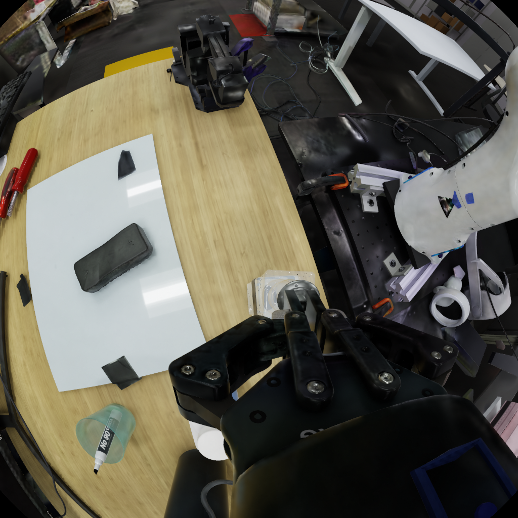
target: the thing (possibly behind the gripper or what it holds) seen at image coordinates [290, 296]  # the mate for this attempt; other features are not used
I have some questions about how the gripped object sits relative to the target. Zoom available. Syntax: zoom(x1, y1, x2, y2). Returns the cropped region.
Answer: zoom(230, 240, 330, 340)
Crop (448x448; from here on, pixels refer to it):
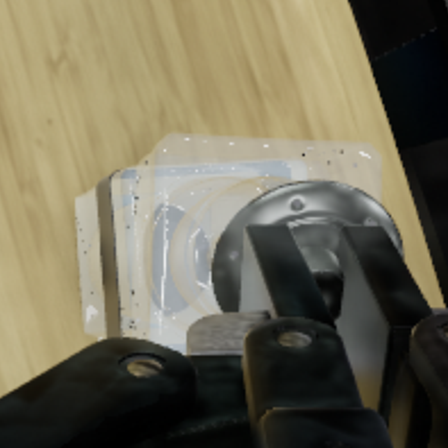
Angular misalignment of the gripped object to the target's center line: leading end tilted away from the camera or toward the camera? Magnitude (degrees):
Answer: away, 8 deg
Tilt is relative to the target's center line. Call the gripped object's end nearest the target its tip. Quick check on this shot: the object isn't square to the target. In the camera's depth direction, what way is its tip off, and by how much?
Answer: Away from the camera, 8°
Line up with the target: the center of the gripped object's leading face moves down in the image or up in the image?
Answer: up
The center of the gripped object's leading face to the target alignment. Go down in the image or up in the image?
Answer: up
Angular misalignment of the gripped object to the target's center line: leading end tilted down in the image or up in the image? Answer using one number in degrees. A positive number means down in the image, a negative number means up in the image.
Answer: -29
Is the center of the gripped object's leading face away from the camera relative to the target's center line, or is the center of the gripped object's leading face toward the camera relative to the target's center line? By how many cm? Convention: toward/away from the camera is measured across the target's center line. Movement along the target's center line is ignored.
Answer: toward, 0.4 cm
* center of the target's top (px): [272, 255]
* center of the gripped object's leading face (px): [308, 267]
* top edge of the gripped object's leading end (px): [313, 179]
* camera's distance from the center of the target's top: 20.9 cm
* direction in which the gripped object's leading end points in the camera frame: [0.00, -0.32, 0.95]
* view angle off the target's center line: 16 deg
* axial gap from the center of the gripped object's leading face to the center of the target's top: 3.4 cm
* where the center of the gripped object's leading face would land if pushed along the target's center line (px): [254, 268]
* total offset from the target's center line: 0.4 cm
